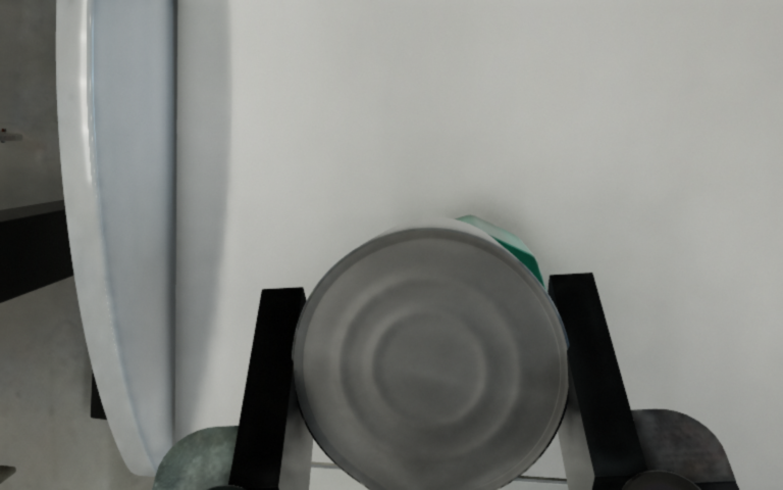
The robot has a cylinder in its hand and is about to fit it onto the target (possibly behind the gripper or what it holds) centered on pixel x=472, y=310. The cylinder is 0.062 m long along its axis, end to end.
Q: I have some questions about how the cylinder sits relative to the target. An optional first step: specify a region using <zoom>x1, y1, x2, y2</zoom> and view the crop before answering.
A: <zoom>250, 40, 700, 490</zoom>
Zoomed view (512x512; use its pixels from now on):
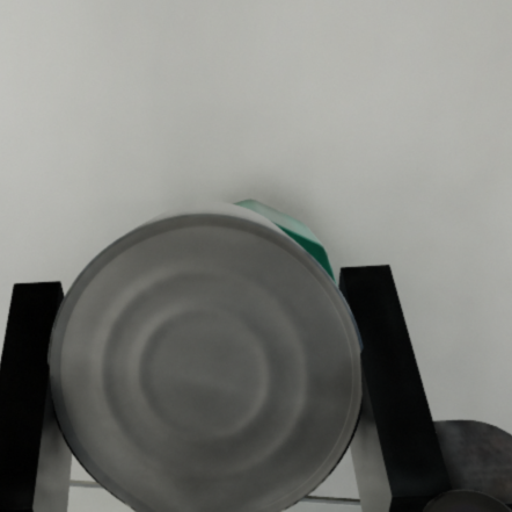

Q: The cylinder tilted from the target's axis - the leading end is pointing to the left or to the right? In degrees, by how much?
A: Right, 0.8 deg

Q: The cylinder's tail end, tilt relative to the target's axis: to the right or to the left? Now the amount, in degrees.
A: Left, 0.8 deg

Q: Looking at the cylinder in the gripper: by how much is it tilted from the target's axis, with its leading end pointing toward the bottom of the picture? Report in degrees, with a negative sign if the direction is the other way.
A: 4.3

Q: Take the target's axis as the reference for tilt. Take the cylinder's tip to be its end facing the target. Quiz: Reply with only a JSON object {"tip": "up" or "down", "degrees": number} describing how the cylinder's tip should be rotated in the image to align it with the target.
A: {"tip": "up", "degrees": 4.3}

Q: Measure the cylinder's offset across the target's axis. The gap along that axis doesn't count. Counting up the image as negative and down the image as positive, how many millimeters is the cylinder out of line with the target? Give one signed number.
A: -4.0 mm
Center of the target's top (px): (253, 307)
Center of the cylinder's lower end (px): (209, 305)
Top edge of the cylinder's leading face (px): (210, 201)
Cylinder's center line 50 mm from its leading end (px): (205, 356)
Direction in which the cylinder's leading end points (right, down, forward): [0.07, -0.07, 1.00]
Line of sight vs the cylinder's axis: 8.8 deg
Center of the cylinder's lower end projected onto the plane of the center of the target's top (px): (209, 289)
